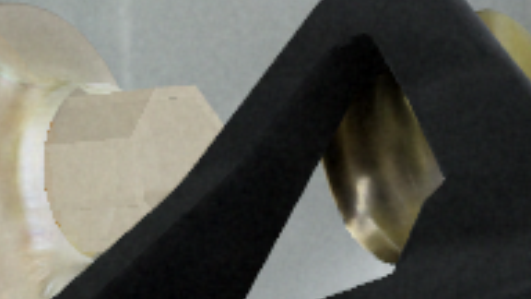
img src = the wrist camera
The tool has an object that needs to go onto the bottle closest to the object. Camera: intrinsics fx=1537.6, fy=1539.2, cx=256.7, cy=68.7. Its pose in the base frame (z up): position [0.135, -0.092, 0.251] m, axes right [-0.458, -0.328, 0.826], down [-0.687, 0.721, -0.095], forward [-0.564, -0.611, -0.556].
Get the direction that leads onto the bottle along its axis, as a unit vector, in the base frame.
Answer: [0.00, 0.00, -1.00]
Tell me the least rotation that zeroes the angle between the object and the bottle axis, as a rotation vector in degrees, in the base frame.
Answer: [-5, -6, 0]
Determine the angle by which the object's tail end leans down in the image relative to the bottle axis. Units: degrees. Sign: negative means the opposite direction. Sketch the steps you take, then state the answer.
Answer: Leading end at (381, 150)
10 mm back along its center line: (458, 133)
If it were straight, that would be at (460, 144)
The difference has a component of 11.7 px up in the image
At about 9.1 px/mm, that's 11.7 / 9.1 = 1.3 mm
Its tail end leans asin(1.3 / 10) = 7° that way, so its leading end points down in the image
Final answer: -7
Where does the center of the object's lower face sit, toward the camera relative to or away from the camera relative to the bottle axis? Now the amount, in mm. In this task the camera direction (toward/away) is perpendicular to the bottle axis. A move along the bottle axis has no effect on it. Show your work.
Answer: Leading end at (381, 150), bottle at (183, 164)
Gap along the axis ≈ 27.8 mm
Pushed straight on, it lands at (186, 165)
Its miss has a component of 2.8 px away from the camera
Scale that way ≈ 4.85 px/mm
Offset = 2.8 / 4.85 = 0.6 mm
Final answer: Away, 0.6 mm
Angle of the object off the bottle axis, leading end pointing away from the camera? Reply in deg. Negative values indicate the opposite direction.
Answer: 1
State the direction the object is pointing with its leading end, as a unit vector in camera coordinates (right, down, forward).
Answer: [-0.80, 0.22, 0.55]
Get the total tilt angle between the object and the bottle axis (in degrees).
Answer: 7°
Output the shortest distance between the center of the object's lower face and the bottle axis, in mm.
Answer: 0.6 mm
